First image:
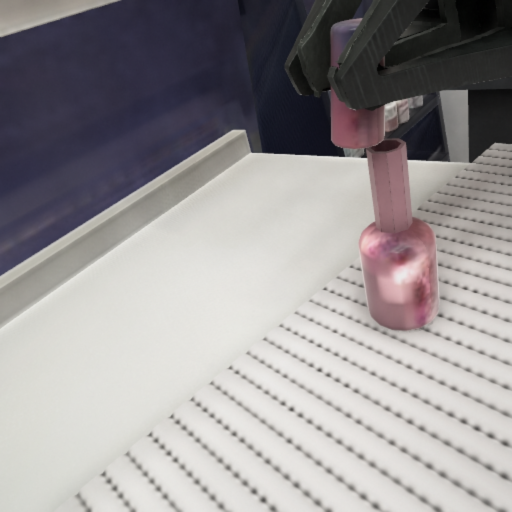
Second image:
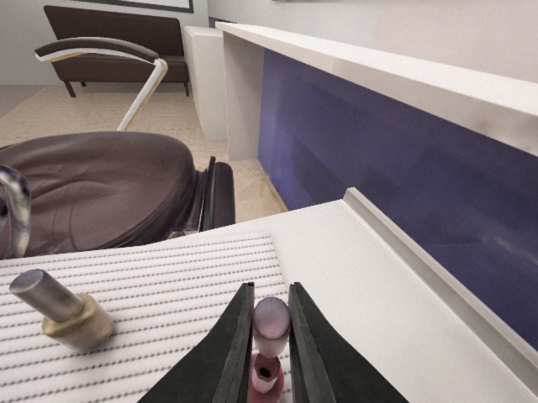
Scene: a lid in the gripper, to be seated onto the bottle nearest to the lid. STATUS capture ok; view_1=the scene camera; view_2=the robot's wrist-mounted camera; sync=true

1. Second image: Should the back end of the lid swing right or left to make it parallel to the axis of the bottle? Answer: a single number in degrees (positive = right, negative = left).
4

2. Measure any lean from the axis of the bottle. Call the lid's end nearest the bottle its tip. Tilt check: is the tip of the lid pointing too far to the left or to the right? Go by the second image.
right

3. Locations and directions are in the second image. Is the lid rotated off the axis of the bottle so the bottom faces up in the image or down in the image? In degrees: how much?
6 degrees up

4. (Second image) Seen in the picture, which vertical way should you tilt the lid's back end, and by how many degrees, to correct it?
Up, 6°

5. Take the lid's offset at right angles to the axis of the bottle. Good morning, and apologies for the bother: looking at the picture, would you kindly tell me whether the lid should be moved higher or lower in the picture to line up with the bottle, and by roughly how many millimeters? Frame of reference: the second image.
Lower, by 9.8 mm

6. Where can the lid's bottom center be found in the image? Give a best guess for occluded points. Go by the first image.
[357, 140]

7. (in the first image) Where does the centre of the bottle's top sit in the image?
[385, 145]

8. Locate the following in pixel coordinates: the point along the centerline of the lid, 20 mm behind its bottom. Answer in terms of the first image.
[357, 73]

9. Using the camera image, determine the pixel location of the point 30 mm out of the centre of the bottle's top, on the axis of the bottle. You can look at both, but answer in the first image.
[375, 48]

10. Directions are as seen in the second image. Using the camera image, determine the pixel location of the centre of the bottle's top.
[267, 364]

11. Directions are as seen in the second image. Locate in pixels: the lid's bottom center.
[270, 336]

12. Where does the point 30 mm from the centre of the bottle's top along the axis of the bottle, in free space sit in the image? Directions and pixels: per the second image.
[274, 344]

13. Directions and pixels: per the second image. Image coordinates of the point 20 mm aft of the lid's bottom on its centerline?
[271, 325]

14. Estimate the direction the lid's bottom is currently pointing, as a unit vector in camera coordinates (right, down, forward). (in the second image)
[-0.01, 0.69, 0.73]

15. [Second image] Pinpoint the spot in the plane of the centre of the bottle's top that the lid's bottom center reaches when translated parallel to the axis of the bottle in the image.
[269, 340]

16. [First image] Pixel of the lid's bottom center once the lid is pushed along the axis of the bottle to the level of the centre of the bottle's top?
[360, 156]
